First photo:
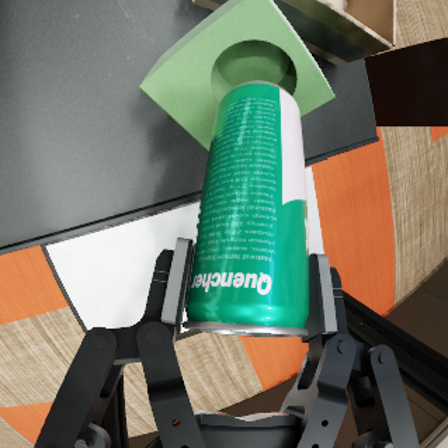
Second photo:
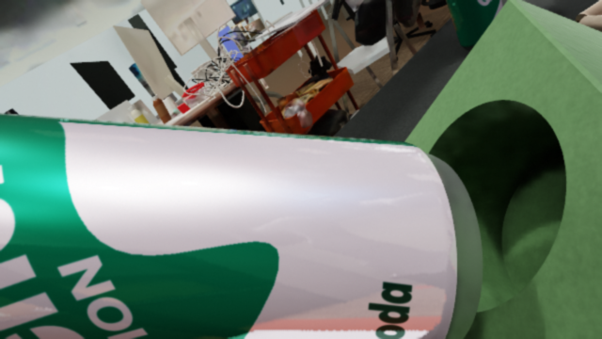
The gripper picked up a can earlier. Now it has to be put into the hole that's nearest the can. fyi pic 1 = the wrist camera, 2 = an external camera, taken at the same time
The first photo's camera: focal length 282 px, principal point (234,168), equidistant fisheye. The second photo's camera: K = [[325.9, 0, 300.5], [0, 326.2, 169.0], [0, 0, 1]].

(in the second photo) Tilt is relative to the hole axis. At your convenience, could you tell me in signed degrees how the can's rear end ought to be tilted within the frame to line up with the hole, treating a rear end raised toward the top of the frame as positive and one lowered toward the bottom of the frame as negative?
+12°
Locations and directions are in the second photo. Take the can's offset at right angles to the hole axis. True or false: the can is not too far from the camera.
True
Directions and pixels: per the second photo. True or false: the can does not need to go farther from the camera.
False
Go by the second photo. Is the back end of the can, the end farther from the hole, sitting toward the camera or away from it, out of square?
Away from it
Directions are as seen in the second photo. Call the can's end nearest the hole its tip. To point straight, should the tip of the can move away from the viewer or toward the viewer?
away
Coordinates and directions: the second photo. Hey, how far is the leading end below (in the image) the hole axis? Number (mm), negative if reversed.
+14
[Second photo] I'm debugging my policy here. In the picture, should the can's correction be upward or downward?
Upward
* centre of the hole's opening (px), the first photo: (254,80)
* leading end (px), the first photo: (258,108)
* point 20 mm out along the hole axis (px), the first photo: (254,95)
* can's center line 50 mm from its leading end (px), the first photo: (255,172)
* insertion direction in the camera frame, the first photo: [0.04, -0.68, 0.73]
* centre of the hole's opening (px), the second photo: (464,201)
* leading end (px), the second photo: (423,246)
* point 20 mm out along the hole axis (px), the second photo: (397,183)
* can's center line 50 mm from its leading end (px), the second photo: (222,241)
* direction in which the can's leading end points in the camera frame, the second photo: [0.99, 0.06, 0.12]
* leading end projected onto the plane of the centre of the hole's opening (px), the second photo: (461,256)
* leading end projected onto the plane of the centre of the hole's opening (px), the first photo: (258,100)
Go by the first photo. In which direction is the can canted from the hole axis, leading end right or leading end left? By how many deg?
right, 4 degrees
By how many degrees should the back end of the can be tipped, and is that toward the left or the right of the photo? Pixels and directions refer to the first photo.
4°, toward the right.
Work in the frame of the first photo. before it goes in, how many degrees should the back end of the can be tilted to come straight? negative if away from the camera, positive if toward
+11°
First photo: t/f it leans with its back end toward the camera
false
